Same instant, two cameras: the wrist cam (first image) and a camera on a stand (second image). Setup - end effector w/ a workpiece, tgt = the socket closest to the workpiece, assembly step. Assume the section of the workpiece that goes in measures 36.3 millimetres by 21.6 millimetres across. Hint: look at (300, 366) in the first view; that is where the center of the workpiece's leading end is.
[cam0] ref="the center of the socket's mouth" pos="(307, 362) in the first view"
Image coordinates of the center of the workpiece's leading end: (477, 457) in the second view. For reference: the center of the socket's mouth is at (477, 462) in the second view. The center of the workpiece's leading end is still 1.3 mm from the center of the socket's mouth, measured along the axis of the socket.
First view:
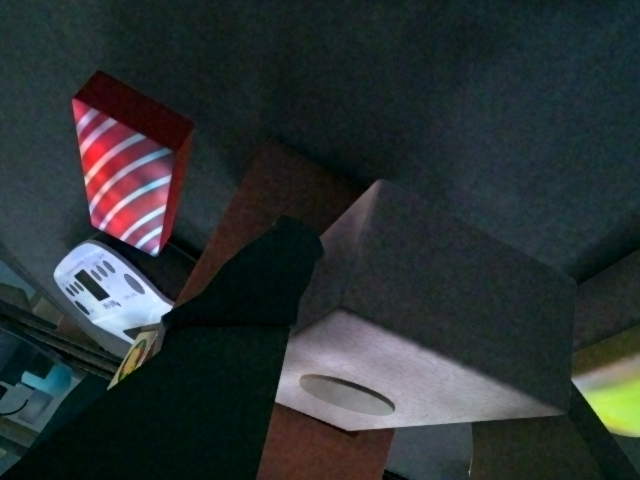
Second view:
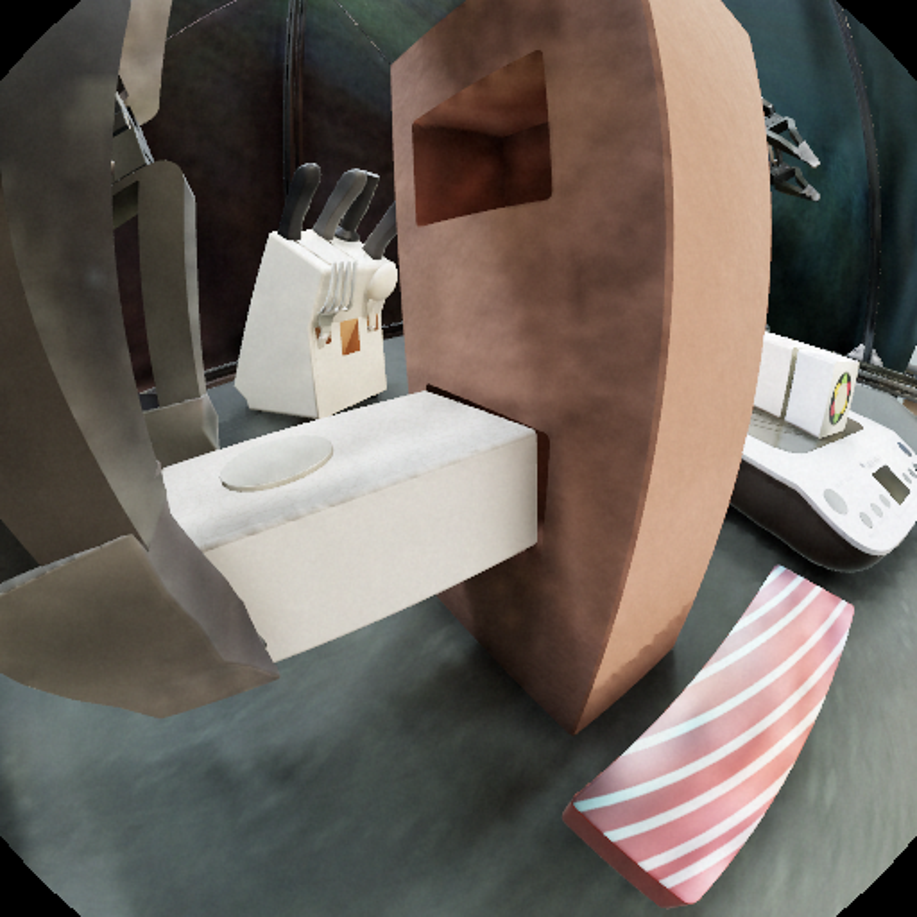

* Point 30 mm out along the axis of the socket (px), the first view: (353, 345)
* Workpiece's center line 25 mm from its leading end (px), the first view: (338, 350)
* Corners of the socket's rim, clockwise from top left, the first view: (260, 288), (384, 351), (356, 439), (219, 375)
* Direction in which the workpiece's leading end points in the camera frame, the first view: [-0.37, 0.36, 0.86]
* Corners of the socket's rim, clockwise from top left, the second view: (425, 382), (550, 435), (540, 561), (433, 479)
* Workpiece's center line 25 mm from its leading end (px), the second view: (357, 500)
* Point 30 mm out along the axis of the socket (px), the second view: (335, 509)
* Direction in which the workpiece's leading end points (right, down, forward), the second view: [0.84, -0.29, 0.45]
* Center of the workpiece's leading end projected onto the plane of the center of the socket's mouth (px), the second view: (482, 456)
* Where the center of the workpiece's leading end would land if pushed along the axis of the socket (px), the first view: (298, 367)
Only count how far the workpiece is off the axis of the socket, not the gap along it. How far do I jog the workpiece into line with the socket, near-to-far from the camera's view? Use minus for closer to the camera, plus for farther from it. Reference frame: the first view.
+3 mm
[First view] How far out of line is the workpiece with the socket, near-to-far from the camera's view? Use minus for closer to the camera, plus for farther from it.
-3 mm
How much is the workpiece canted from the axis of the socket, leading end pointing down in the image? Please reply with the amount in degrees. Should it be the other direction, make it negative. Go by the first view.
1
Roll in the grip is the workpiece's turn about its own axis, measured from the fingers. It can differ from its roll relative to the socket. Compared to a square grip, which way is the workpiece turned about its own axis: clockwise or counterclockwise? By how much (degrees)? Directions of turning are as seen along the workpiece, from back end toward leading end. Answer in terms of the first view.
0°
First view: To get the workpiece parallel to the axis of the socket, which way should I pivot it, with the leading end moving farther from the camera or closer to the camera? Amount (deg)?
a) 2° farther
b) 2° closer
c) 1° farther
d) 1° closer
a
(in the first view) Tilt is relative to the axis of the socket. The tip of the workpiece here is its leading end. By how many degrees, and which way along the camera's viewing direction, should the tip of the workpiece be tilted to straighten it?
2° away from the camera
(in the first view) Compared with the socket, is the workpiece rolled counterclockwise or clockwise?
Counterclockwise
